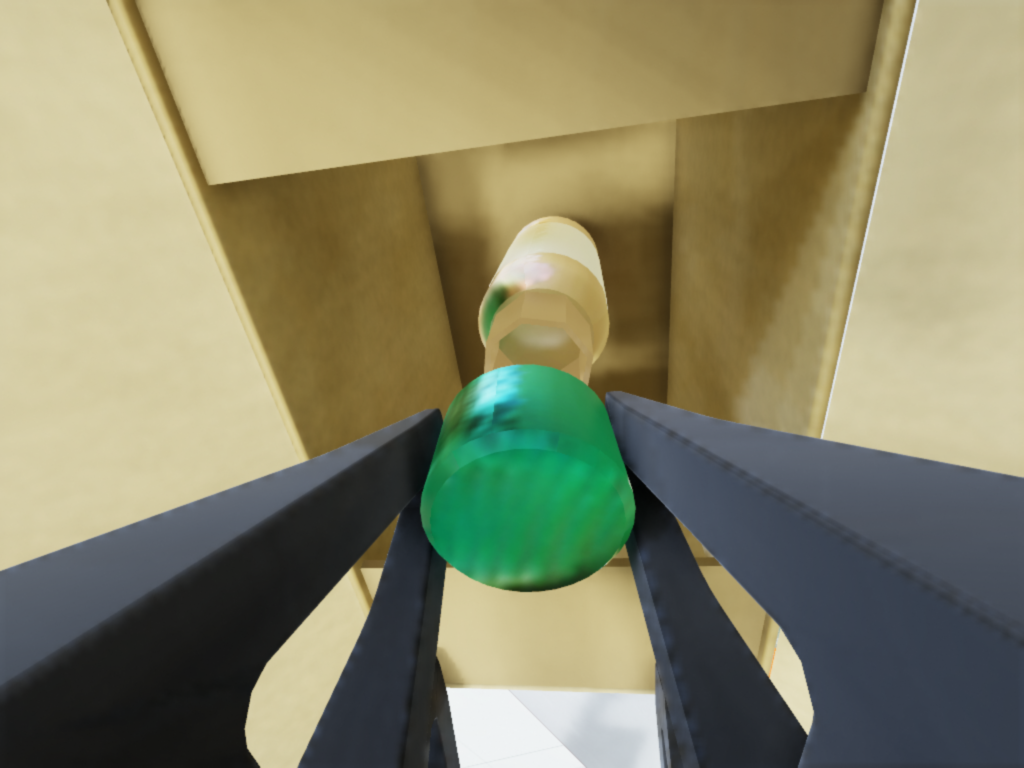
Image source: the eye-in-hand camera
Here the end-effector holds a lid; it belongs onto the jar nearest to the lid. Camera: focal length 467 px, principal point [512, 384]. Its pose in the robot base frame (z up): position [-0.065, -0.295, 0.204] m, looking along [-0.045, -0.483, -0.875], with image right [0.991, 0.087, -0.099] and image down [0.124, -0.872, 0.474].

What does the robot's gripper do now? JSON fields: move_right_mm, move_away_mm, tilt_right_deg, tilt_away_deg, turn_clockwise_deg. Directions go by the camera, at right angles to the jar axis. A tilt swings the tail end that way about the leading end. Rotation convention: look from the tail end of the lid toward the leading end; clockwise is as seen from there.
{"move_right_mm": 0.3, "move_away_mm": -1.9, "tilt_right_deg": -5, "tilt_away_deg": 2, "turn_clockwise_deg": 0}
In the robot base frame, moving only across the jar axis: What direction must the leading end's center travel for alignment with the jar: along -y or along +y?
+y
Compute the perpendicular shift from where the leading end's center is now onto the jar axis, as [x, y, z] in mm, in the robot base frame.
[0.3, 1.9, 0.0]
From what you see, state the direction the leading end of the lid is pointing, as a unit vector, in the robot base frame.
[-0.09, -0.04, -1.00]
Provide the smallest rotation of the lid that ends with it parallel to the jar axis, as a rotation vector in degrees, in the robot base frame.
[2, -5, 0]
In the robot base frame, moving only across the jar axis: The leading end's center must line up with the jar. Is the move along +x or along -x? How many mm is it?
+x, 0.3 mm
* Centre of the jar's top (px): [536, 369]
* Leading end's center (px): [527, 439]
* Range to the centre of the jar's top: 11.0 cm
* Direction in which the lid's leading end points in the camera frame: [0.01, -0.45, 0.89]
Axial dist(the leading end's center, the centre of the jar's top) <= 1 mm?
No
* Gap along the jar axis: 25.8 mm
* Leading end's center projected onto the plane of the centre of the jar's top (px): [534, 376]
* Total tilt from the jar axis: 6°
